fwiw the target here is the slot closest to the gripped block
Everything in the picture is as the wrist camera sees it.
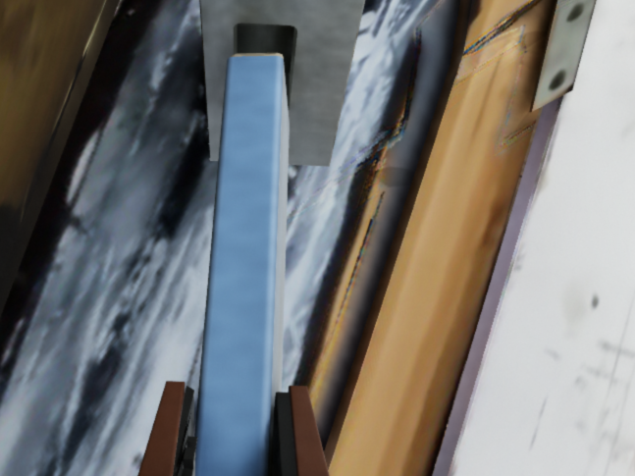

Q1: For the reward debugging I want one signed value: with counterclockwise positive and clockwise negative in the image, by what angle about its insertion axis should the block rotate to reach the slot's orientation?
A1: -7°
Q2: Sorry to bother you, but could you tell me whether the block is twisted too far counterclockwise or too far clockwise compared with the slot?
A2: Counterclockwise
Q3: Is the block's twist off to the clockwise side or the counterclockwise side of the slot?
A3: counterclockwise
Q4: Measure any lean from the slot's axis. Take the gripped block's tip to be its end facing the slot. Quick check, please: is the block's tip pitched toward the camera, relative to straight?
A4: Yes
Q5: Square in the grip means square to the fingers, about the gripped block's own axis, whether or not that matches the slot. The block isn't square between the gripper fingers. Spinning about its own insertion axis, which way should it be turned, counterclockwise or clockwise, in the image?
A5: clockwise
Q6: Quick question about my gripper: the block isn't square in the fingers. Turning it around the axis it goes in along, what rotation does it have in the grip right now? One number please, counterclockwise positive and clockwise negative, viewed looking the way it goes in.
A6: 9°
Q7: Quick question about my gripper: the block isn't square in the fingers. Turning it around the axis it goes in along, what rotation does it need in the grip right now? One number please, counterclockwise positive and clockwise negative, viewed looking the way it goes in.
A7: -9°
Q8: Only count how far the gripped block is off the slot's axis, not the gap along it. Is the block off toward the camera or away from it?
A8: away
